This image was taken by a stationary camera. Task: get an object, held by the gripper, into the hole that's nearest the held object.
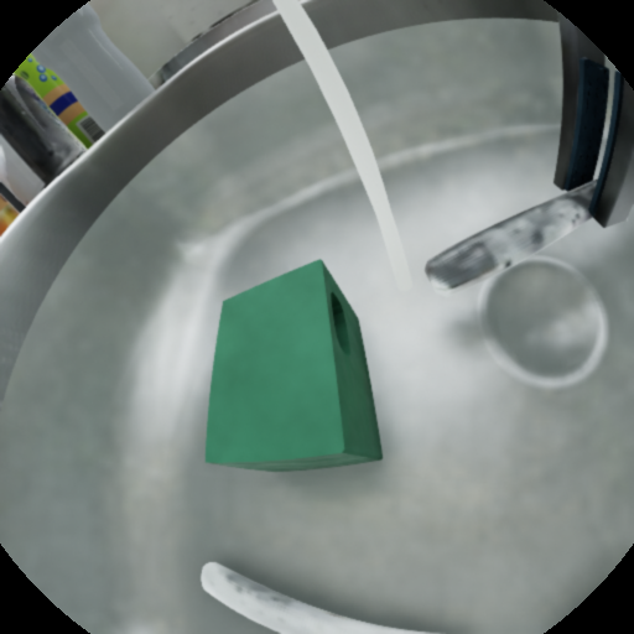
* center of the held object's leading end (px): (430, 281)
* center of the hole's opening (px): (340, 323)
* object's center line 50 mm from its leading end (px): (545, 223)
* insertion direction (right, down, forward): [-0.90, 0.31, 0.31]
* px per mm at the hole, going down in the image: 3.3
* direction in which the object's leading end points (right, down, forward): [-0.85, 0.42, 0.33]
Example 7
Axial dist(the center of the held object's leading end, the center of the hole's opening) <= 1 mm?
no
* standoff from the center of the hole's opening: 31 mm
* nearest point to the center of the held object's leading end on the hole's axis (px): (438, 290)
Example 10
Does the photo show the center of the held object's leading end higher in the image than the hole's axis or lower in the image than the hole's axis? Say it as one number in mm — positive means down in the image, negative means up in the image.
-3
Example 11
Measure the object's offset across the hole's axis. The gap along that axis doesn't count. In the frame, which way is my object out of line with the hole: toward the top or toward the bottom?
top
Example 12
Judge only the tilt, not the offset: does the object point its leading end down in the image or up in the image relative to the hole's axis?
down
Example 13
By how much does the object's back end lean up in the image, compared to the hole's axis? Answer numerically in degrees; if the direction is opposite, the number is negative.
+7
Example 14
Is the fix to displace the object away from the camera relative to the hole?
No
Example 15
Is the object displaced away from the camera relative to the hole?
Yes
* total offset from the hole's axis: 12 mm
